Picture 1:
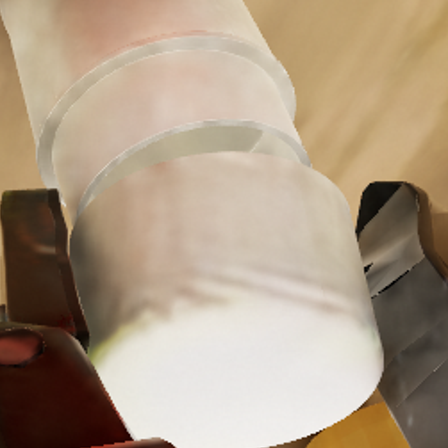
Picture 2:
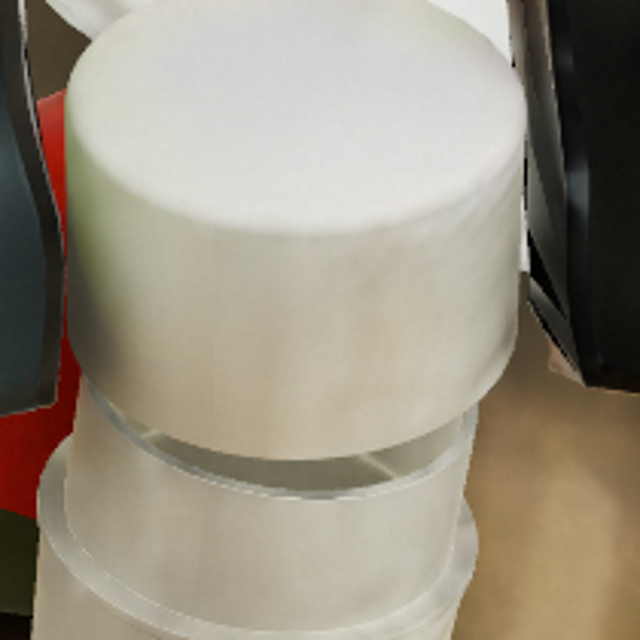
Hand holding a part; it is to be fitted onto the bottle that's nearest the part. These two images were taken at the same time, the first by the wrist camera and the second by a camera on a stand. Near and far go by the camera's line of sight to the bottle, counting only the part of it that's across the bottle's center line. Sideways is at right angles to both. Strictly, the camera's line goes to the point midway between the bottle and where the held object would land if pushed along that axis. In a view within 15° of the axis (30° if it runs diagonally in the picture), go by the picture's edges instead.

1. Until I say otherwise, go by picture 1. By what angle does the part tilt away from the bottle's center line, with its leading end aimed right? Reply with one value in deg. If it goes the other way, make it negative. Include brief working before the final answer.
Leading end at [207, 239]
20 mm back along its center line: [234, 389]
If it were straight, that would be at [260, 379]
The difference has a component of 28.1 px left
At about 9.38 px/mm, that's 28.1 / 9.38 = 3.0 mm
Its tail end leans asin(3.0 / 20) = 9° that way, so its leading end points right
Answer: 9
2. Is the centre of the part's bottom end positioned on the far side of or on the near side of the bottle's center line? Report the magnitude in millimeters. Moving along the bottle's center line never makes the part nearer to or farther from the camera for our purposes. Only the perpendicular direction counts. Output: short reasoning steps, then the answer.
Picture 1: leading end at [207, 239], bottle at [193, 208]
Picture 2: leading end at [293, 315], bottle at [282, 379]
Let g be the gap along the axis, d the offset away from picture 1's camera, and s the offset to the right in picture 1
s ≈ 0.3 mm
In picture 1 it looks 4.0 mm out along the axis: 0.78 g + 0.62 d = 4.0
In picture 2 it looks 4.7 mm out along the axis: 0.84 g - 0.46 d + 0.28 s = 4.7
Solving: g = 5.3 mm, d = -0.3 mm
Answer: Near side, 0.3 mm
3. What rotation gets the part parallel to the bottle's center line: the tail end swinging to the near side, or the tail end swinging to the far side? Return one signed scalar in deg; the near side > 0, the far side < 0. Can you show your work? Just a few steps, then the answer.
Leading end at [207, 239]
20 mm back along its center line: [234, 389]
If it were straight, that would be at [260, 379]
The difference has a component of 3.5 px to the far side
At about 4.95 px/mm, that's 3.5 / 4.95 = 0.7 mm
Its tail end leans asin(0.7 / 20) = 2° that way, so its leading end points to the near side
Answer: 2
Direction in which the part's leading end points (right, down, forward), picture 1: [0.00, -0.75, 0.66]
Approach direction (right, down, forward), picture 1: [-0.13, -0.69, 0.72]
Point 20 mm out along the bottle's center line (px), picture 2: [319, 142]
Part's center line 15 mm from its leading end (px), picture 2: [296, 145]
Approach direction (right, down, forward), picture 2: [-0.18, 0.84, 0.51]
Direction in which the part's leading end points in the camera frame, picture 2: [-0.07, 0.79, 0.61]
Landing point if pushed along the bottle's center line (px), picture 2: [284, 376]
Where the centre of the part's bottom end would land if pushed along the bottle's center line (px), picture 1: [195, 205]
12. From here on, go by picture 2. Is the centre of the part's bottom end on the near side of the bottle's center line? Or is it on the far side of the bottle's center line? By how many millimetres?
Far side, 0.4 mm
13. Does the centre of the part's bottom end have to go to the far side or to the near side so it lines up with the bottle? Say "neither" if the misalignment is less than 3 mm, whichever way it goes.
neither
